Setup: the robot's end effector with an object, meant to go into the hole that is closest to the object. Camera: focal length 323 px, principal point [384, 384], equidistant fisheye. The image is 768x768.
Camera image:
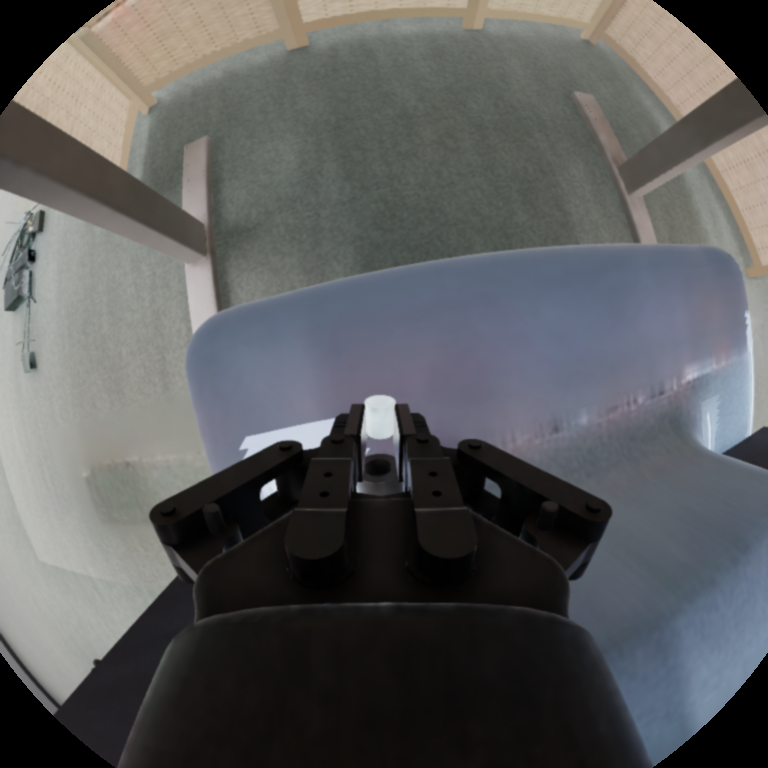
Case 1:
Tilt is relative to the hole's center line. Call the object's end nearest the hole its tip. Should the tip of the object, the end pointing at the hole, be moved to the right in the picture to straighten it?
Yes

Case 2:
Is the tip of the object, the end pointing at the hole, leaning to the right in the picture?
No

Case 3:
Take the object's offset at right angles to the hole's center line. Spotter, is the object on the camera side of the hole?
Yes

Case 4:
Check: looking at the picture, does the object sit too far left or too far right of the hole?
Too far right

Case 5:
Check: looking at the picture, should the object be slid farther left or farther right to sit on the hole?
Farther left
